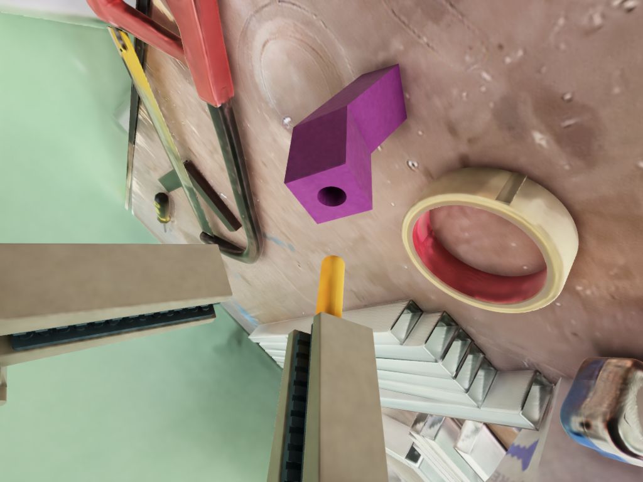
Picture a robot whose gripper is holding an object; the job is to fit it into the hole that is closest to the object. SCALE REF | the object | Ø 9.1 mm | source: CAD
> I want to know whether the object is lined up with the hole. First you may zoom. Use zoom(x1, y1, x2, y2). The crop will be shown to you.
zoom(220, 150, 430, 360)
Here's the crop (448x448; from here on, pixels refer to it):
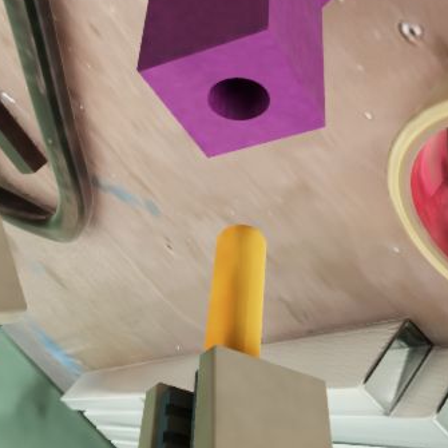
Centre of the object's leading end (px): [242, 231]
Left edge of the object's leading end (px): [220, 230]
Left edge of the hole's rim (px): [206, 98]
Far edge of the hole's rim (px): [237, 120]
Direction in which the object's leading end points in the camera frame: [0.09, -0.76, 0.65]
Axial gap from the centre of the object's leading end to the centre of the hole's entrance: 29.7 mm
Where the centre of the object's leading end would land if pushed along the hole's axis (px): [247, 110]

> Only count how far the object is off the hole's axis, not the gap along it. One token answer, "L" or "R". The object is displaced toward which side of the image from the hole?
R

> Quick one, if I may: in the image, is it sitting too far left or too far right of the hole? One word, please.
right

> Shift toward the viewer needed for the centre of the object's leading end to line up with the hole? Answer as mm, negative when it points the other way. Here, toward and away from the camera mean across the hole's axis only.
3.0

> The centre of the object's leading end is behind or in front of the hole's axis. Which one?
Behind

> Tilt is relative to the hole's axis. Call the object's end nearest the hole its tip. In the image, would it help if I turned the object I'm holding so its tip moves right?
No

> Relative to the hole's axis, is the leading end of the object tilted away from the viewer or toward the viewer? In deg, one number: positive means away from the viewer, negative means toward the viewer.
6

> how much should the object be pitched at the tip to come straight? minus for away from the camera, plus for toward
+6°
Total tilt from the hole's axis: 6°
